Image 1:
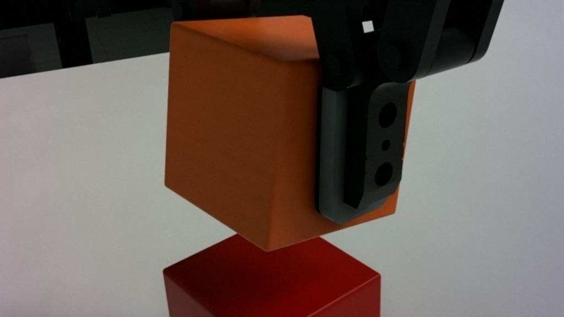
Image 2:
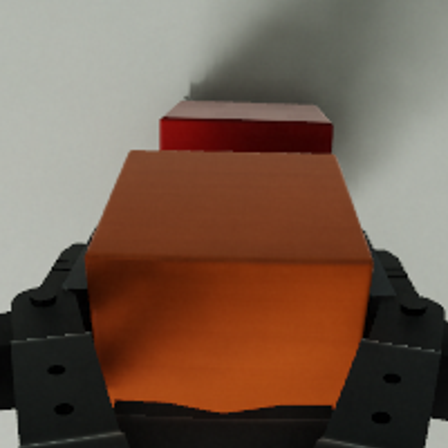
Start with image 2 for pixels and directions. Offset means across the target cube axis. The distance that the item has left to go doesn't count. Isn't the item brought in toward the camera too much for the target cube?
No

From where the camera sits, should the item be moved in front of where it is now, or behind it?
in front

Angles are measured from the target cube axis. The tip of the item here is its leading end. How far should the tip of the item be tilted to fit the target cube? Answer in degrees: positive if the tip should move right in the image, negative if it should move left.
+2.1°

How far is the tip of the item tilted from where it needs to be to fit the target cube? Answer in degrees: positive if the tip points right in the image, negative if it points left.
-2.1°

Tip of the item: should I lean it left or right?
Right.

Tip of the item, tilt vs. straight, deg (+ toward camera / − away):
11.3°

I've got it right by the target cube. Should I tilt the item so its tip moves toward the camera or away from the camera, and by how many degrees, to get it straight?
Tip away from the camera, 11.3°

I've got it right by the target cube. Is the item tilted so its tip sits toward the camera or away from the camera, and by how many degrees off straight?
Tip toward the camera, 11.3°

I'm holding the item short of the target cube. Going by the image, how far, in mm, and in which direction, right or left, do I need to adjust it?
2.6 mm, right
